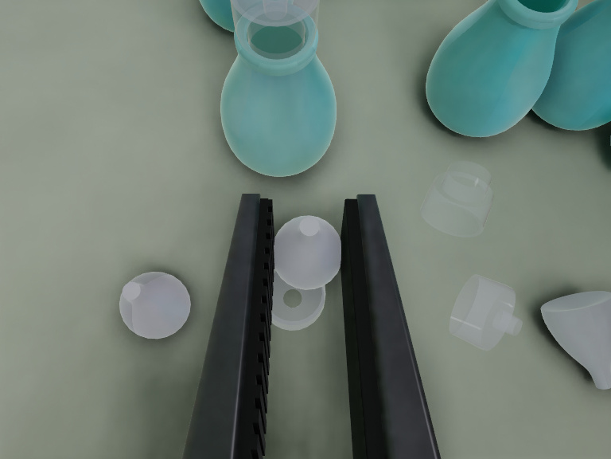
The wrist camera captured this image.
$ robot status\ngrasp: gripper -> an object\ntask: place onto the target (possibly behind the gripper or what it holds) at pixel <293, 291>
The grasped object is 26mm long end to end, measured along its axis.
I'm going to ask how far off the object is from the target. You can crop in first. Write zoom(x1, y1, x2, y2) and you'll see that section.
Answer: zoom(220, 170, 400, 350)
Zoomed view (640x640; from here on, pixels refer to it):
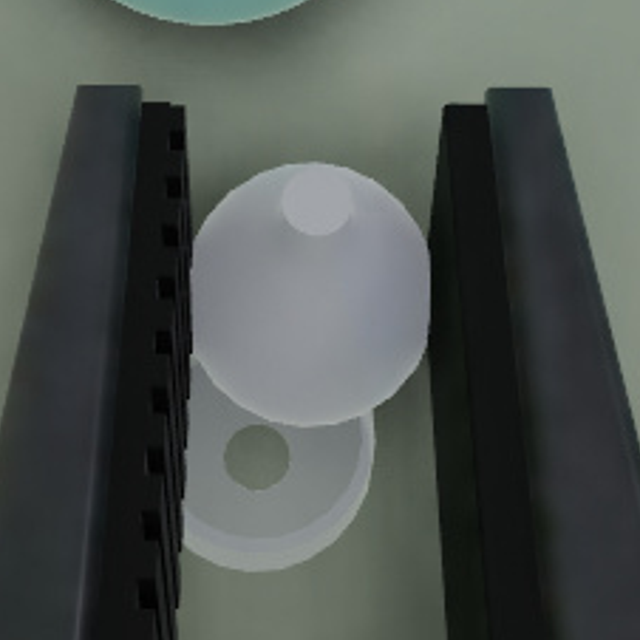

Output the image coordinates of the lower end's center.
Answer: (308, 306)

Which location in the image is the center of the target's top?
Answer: (258, 433)

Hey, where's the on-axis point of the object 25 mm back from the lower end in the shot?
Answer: (318, 206)

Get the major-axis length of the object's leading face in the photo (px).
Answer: 247 px

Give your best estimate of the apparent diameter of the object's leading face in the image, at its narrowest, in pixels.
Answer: 238 px

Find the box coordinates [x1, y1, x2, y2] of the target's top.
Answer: [140, 320, 374, 552]

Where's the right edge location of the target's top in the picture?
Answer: (376, 434)

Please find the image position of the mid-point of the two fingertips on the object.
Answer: (311, 214)

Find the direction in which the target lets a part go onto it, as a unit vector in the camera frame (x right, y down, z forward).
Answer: [-0.04, 0.32, 0.95]

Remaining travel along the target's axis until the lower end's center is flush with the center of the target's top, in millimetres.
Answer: Hard to tell when looking along the axis: about 0 to 12 mm. A side view would settle it.

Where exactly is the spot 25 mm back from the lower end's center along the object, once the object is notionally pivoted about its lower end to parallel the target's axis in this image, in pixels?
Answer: (323, 206)

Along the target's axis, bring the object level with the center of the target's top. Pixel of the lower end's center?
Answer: (305, 328)

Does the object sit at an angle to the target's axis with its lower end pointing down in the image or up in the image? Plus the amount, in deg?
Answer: 0°

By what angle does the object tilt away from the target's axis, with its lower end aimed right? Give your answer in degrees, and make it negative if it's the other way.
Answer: 1

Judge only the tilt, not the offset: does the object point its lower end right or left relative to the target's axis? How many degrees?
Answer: Right, 1°

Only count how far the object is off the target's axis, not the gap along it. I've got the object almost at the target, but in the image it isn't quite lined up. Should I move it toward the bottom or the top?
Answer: bottom

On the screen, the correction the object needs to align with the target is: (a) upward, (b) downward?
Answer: (b) downward

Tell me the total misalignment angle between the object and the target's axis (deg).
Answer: 1°
